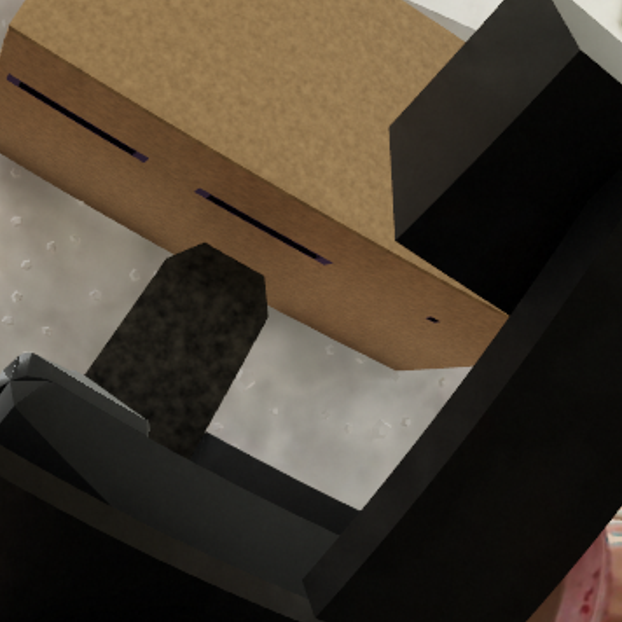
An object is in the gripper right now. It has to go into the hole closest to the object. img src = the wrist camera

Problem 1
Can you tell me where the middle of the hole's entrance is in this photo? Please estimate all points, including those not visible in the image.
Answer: (264, 228)
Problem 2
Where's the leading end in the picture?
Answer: (234, 260)
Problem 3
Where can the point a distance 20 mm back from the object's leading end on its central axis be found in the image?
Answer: (189, 332)
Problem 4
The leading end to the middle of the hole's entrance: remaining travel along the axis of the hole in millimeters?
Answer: 10.4 mm
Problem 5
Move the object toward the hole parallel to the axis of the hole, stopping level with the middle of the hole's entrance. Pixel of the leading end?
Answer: (252, 221)
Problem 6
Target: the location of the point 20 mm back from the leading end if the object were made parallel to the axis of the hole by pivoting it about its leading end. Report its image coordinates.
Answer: (198, 336)
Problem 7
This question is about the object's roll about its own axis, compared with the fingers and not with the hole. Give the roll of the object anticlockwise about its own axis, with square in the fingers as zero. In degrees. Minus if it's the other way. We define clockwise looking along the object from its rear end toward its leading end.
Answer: +22
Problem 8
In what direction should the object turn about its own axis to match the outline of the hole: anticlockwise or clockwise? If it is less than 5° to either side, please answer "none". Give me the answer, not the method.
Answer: clockwise
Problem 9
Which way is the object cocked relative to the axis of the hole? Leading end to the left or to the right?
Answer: right
